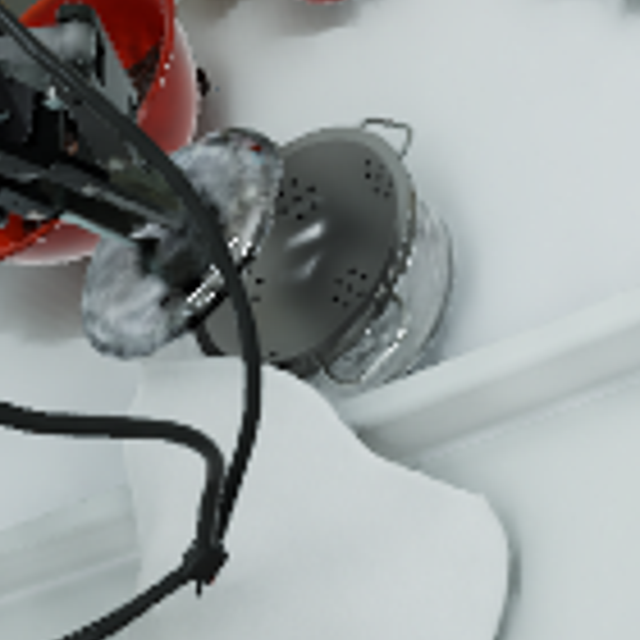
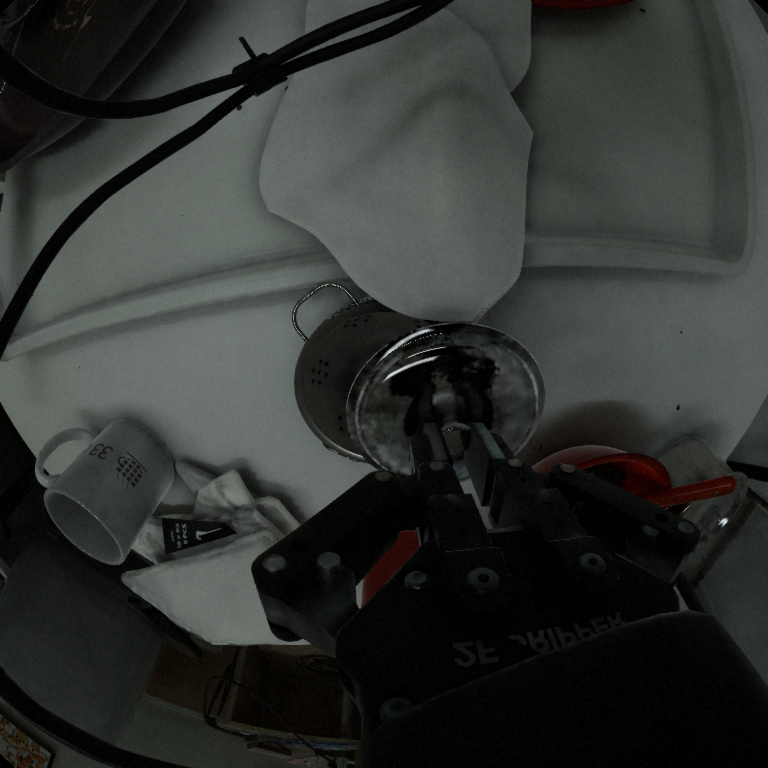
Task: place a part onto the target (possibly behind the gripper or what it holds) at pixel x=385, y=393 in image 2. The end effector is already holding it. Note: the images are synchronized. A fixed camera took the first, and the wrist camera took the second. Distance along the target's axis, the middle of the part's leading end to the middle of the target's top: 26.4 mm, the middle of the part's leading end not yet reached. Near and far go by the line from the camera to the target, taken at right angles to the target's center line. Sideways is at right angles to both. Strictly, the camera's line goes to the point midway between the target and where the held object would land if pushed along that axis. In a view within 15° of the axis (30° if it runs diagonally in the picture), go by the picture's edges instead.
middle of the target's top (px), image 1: [292, 247]
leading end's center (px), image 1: [178, 241]
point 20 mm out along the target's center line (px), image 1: [256, 220]
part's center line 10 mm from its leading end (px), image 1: [159, 226]
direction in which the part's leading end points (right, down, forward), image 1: [0.59, 0.54, 0.61]
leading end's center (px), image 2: [448, 416]
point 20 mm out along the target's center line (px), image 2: [384, 412]
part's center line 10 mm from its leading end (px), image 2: [452, 429]
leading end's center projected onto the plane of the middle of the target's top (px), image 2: [442, 390]
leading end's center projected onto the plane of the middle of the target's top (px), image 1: [227, 274]
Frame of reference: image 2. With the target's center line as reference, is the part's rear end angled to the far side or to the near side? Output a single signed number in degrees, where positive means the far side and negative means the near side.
6
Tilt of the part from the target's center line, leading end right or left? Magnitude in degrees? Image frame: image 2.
2 degrees left
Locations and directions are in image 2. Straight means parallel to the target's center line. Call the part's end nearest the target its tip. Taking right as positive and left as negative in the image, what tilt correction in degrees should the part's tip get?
2°
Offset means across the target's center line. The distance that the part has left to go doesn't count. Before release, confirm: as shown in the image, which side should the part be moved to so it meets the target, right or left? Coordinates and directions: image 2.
Left
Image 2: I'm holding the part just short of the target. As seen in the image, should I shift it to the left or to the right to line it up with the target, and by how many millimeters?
To the left, 30.9 mm
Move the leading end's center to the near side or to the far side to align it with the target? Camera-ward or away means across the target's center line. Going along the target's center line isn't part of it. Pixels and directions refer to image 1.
near side
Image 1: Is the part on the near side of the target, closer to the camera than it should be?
No
